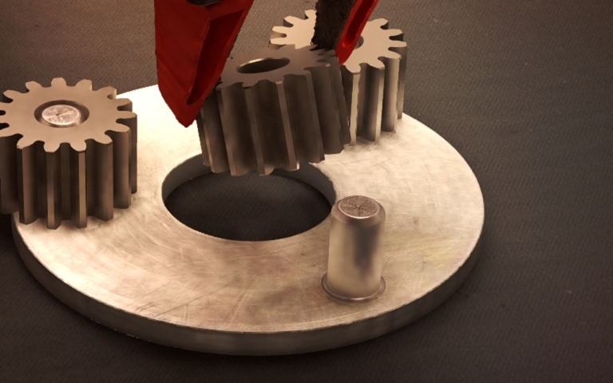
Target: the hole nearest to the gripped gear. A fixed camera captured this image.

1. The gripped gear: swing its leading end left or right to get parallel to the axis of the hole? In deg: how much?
Left, 12°
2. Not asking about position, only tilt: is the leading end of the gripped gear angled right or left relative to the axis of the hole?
Right
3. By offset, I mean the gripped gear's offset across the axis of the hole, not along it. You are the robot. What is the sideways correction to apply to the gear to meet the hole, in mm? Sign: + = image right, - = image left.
-7.8 mm
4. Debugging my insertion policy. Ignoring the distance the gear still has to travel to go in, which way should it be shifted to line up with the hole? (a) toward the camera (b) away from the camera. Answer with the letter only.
b
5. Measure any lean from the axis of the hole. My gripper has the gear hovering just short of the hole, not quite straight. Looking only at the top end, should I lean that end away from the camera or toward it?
Toward the camera.
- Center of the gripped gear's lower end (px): (277, 151)
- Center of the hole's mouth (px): (248, 192)
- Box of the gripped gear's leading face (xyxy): [204, 127, 350, 176]
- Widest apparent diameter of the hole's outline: 174 px
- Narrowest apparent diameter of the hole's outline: 92 px
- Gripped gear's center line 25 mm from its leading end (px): (263, 67)
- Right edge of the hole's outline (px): (336, 196)
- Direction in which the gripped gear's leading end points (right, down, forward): [0.16, 0.94, 0.31]
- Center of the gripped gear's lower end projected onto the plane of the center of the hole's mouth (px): (275, 203)
